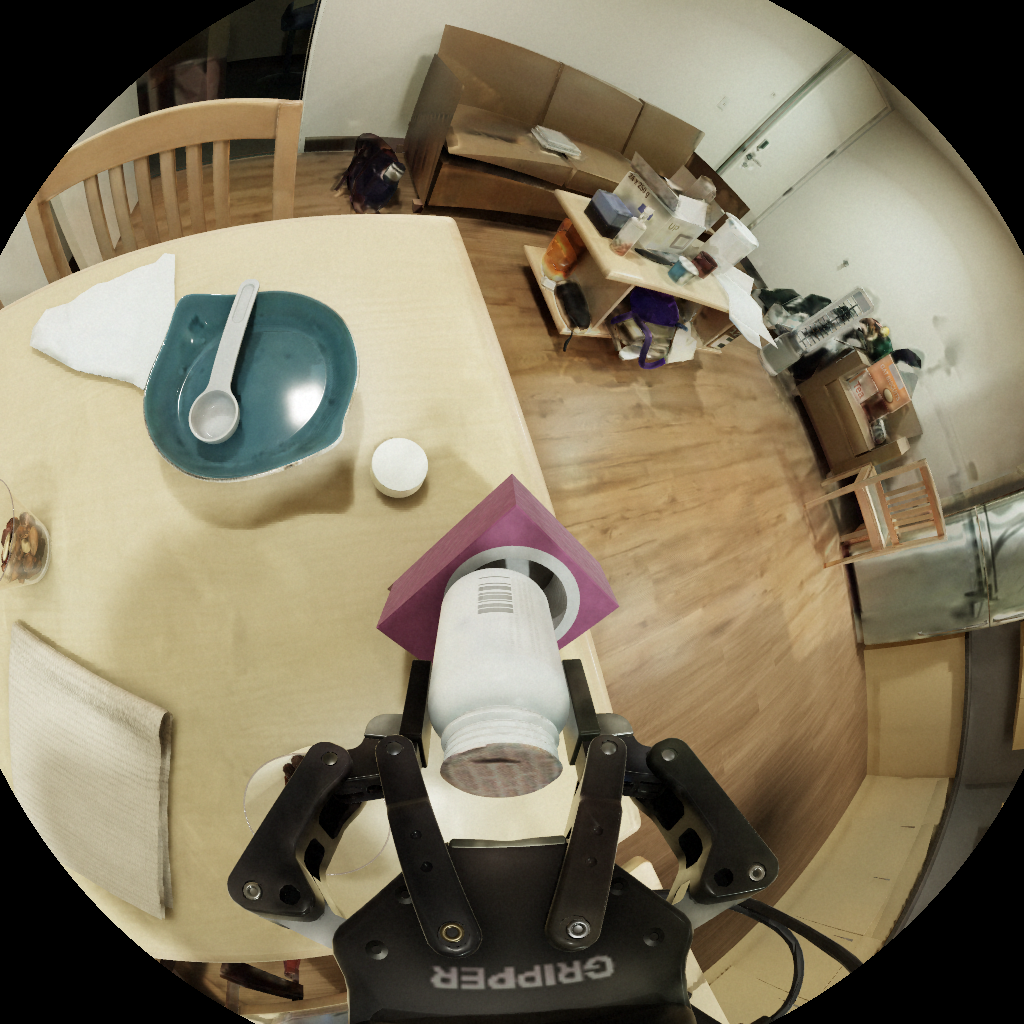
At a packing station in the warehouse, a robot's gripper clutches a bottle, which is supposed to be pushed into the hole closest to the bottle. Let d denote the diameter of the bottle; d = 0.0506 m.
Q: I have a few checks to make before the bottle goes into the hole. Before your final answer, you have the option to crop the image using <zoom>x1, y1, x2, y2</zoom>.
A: <zoom>370, 440, 730, 800</zoom>
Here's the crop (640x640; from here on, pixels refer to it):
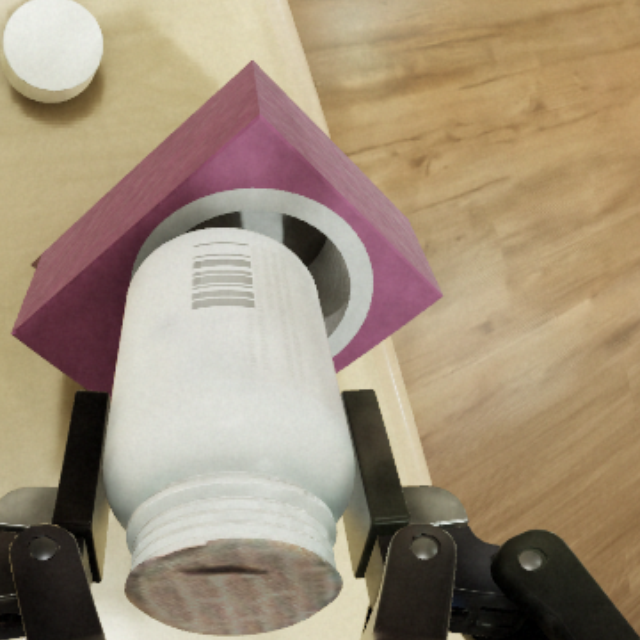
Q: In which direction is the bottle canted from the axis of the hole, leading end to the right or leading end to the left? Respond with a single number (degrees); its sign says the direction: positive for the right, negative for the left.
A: -0.9
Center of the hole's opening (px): (252, 296)
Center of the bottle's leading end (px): (222, 303)
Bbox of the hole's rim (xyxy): [153, 210, 350, 369]
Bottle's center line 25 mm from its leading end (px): (224, 366)
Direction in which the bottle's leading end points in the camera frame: [-0.06, -0.39, 0.92]
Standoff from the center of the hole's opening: 2.8 mm
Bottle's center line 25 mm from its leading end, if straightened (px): (222, 365)
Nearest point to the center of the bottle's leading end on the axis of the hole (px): (252, 302)
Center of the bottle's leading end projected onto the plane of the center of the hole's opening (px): (222, 297)
